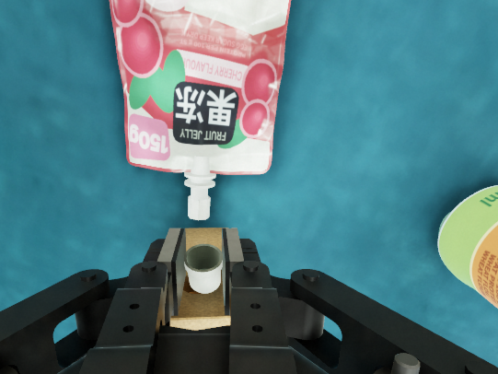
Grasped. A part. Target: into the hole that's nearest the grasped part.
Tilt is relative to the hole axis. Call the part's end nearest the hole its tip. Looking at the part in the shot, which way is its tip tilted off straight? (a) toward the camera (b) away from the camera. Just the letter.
b
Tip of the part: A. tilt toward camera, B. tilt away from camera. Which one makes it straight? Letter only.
A
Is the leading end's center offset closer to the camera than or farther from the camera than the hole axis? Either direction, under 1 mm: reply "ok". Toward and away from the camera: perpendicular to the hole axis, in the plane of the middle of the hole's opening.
Closer
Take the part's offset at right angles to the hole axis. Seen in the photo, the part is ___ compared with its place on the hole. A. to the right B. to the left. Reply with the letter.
A
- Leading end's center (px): [205, 283]
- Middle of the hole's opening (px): [197, 283]
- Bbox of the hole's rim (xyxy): [179, 274, 214, 293]
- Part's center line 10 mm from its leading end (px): [204, 268]
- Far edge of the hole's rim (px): [197, 274]
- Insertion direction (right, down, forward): [-0.03, 0.91, 0.40]
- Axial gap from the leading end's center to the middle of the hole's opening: 1.9 mm
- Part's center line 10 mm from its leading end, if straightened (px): [205, 264]
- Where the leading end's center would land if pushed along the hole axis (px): [205, 286]
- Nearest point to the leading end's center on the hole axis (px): [197, 279]
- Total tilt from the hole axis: 18°
